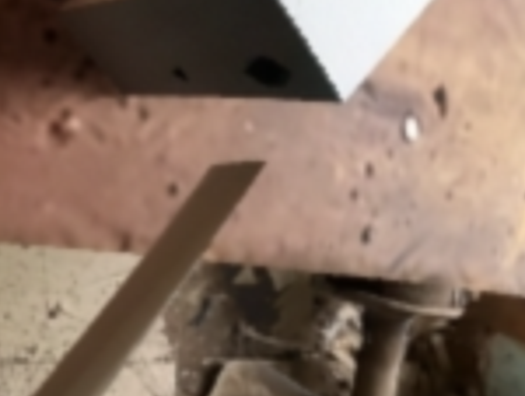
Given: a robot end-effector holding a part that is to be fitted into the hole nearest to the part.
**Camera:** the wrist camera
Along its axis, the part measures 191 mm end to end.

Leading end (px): (238, 163)
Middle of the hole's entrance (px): (266, 71)
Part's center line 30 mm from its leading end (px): (138, 302)
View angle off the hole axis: 61 degrees
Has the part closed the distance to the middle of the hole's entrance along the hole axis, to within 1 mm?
No
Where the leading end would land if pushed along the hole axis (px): (304, 91)
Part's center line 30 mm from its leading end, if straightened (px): (112, 294)
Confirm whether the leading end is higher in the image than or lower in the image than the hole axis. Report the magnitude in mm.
Lower, 6.7 mm
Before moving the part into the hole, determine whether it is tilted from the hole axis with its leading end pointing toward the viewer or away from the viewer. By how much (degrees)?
Away, 11 degrees
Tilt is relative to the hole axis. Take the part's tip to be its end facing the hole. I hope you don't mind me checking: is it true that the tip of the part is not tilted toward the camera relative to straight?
Yes
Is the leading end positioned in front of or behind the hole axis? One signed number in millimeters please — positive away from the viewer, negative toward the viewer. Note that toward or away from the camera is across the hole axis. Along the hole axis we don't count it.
-4.3
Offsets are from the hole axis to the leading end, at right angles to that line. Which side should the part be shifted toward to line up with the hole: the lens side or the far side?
the far side
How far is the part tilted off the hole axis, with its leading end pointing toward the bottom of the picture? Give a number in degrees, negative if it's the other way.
-6
